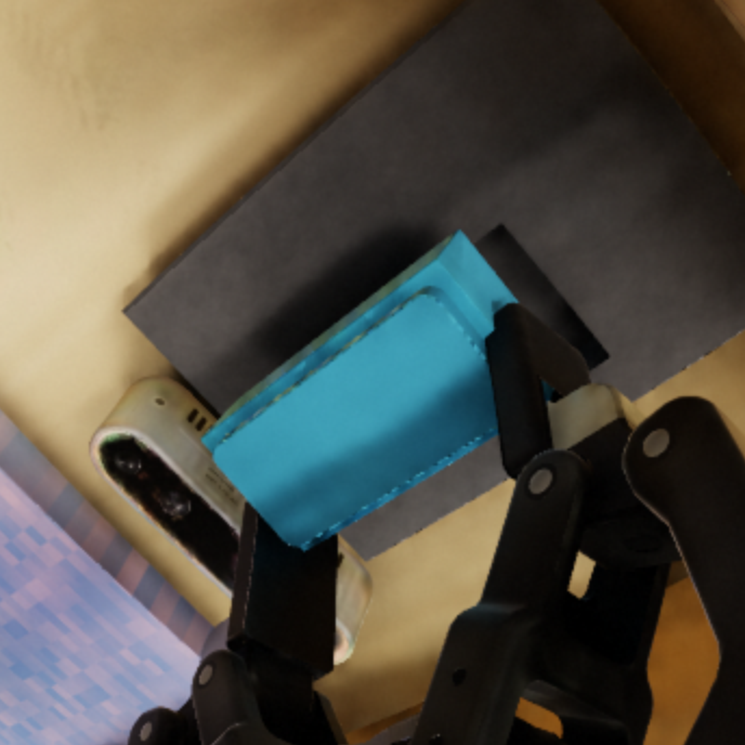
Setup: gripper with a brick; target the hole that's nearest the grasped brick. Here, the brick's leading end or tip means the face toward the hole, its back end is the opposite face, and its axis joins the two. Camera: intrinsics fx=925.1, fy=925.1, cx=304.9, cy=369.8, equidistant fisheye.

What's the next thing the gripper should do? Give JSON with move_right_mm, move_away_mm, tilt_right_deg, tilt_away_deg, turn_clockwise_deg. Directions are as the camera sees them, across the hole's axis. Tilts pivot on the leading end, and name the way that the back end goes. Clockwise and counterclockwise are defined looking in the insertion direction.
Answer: {"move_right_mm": 8.2, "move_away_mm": 3.5, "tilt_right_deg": 6, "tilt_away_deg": 2, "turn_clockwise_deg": 0}
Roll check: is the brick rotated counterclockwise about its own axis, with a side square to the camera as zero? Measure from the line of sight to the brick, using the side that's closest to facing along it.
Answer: No
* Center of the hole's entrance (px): [431, 380]
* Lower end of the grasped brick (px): [389, 380]
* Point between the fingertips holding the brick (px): [404, 414]
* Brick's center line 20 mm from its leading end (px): [360, 424]
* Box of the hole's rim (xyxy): [265, 222, 611, 509]
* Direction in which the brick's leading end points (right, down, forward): [0.35, -0.40, 0.85]
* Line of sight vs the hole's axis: 30°
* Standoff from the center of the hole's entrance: 11.7 mm
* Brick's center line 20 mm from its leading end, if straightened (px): [370, 431]
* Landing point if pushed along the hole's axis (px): [399, 354]
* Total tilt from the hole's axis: 6°
